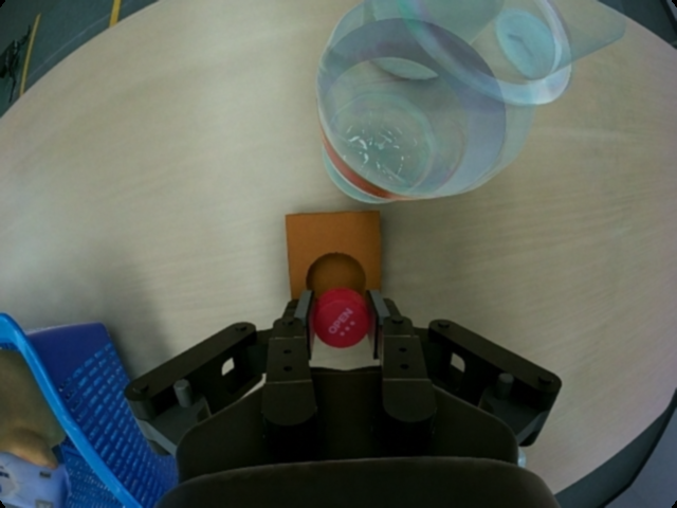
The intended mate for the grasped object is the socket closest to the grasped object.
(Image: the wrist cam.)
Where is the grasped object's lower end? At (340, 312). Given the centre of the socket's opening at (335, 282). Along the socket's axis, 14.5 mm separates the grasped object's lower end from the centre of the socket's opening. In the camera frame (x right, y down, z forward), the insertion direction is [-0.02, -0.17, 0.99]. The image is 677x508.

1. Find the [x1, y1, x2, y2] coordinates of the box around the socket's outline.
[305, 252, 366, 310]
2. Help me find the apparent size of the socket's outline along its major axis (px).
60 px
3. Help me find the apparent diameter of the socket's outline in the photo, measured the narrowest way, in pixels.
58 px
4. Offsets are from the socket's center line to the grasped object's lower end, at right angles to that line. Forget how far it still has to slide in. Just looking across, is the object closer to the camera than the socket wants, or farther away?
farther away
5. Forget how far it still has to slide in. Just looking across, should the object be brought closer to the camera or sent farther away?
closer
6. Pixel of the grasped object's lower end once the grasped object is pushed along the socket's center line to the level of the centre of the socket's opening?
(340, 303)
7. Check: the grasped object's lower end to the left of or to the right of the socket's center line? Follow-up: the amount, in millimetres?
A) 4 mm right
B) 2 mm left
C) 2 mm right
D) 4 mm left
C
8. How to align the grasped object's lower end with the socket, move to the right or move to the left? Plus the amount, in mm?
left, 2 mm
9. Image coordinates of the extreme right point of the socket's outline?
(366, 280)
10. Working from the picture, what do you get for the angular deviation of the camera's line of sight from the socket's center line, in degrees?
15 degrees
